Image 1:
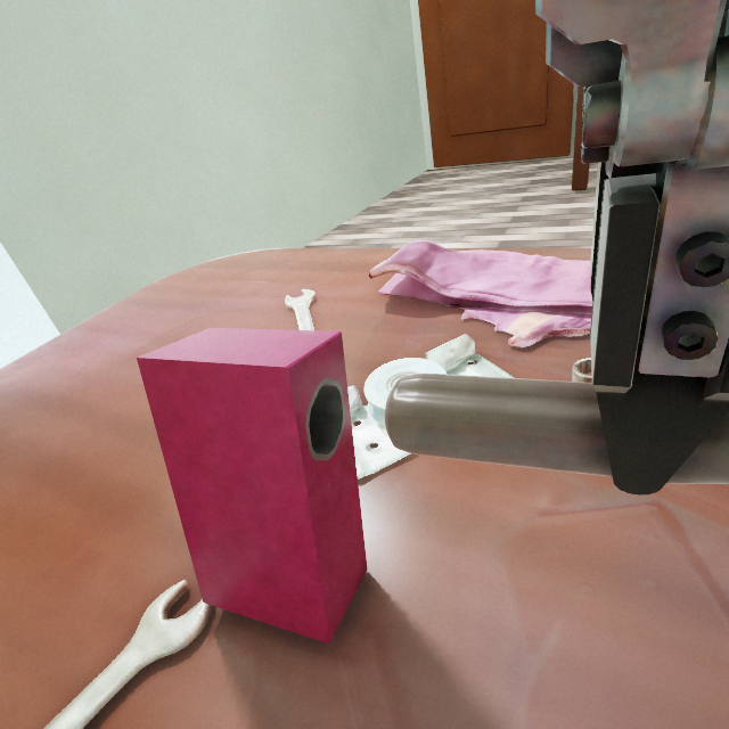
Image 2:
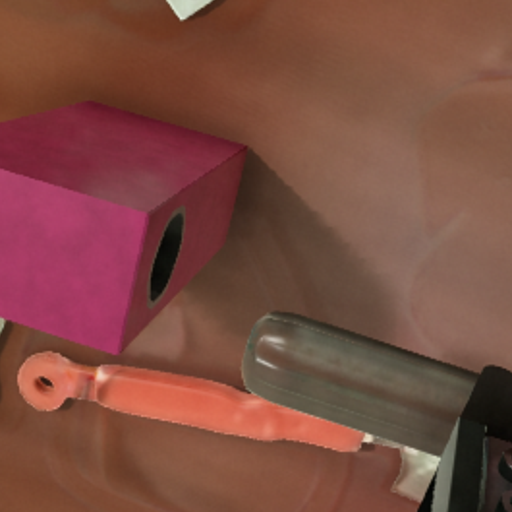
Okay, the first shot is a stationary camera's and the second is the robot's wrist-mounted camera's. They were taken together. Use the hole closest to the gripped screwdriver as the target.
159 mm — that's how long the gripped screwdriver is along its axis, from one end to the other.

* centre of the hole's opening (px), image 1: x=327, y=419
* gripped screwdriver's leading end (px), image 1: x=391, y=411
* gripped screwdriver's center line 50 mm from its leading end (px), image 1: x=615, y=431
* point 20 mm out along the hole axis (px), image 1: x=389, y=426
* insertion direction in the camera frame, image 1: [-0.92, -0.05, 0.39]
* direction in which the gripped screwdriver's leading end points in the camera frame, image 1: [-0.92, -0.04, 0.40]
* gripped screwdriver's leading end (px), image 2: x=248, y=346
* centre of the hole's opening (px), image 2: x=166, y=257
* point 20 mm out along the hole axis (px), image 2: x=247, y=281
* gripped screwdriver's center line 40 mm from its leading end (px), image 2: x=421, y=402
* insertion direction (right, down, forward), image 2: [-0.95, -0.29, 0.12]
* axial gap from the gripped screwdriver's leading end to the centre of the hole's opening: 25.3 mm
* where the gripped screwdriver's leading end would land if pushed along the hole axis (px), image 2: x=143, y=312
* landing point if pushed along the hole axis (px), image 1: x=305, y=403

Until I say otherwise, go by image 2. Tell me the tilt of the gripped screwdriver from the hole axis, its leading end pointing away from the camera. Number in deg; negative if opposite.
1

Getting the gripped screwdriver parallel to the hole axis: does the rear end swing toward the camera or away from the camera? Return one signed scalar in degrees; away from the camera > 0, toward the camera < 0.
1

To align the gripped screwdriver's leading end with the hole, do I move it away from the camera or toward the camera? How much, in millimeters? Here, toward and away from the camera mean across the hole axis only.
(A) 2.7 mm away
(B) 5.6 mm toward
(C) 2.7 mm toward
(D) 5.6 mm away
D

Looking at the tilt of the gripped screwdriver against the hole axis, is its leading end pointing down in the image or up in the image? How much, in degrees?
0°

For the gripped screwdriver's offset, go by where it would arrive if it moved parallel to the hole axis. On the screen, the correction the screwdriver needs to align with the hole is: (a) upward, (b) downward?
(a) upward

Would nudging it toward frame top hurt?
No
